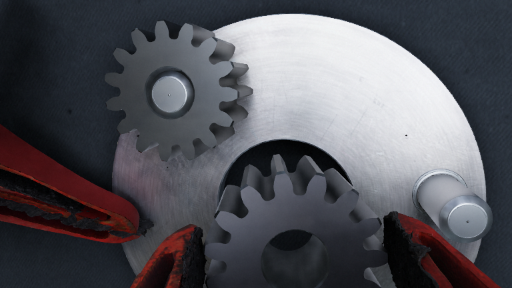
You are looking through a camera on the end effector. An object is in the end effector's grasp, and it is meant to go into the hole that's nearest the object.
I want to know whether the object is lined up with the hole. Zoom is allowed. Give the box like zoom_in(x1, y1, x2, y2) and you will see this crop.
zoom_in(140, 30, 390, 280)
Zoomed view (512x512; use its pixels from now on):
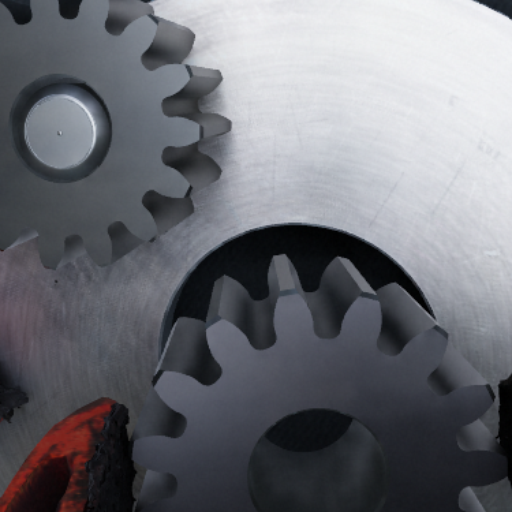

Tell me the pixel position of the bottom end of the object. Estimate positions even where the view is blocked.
(302, 400)

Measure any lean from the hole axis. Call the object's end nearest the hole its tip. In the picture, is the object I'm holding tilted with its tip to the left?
Yes

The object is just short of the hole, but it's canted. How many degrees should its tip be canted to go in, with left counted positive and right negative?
-7°

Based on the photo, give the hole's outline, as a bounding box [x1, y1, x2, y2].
[162, 226, 440, 494]

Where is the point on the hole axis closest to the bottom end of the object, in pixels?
(279, 431)

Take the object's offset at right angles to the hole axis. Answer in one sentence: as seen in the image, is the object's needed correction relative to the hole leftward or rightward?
Its needed correction is leftward.

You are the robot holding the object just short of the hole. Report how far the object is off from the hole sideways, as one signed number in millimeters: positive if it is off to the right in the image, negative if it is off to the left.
+2 mm

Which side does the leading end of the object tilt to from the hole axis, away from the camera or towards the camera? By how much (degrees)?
4 degrees away

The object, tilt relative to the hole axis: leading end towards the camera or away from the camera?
Away

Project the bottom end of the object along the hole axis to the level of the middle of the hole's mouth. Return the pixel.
(315, 338)

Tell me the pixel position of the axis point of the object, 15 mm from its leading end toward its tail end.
(311, 441)

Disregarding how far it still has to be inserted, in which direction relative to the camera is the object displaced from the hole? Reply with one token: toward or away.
toward

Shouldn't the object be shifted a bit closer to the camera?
No

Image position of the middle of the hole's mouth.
(296, 363)

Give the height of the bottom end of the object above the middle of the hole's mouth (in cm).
2.9
